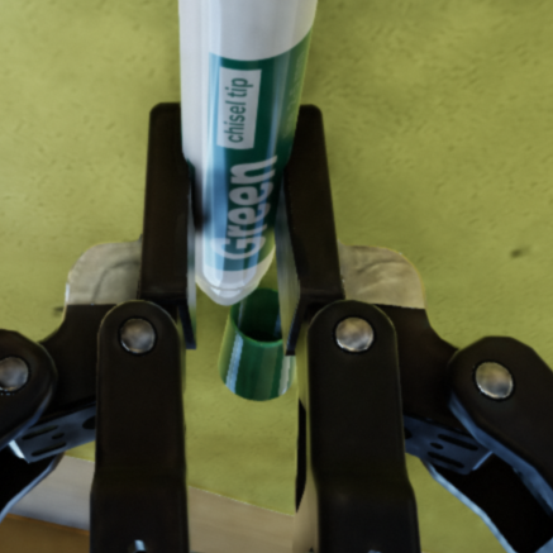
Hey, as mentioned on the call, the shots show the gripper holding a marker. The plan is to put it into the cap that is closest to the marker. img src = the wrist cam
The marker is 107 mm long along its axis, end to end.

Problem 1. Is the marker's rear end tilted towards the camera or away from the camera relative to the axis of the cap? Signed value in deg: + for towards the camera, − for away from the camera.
+12

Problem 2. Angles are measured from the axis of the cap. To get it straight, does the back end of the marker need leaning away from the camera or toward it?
Away from the camera

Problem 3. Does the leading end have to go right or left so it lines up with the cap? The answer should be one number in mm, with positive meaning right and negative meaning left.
+9.1

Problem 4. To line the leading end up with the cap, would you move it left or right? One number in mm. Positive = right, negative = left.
+9.1

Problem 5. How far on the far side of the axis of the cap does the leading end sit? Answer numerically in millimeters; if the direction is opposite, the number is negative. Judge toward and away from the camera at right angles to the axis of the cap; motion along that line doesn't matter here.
-3.0

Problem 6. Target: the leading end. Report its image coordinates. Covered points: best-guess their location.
[226, 288]

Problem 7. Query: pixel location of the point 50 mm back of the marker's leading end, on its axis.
[234, 167]

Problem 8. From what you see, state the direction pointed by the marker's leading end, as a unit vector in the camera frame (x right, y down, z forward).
[0.06, 0.50, 0.86]

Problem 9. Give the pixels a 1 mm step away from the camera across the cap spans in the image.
3.6

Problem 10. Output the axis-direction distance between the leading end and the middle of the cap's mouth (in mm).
12.3 mm

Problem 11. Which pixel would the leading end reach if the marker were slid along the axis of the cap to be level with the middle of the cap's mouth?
[223, 320]
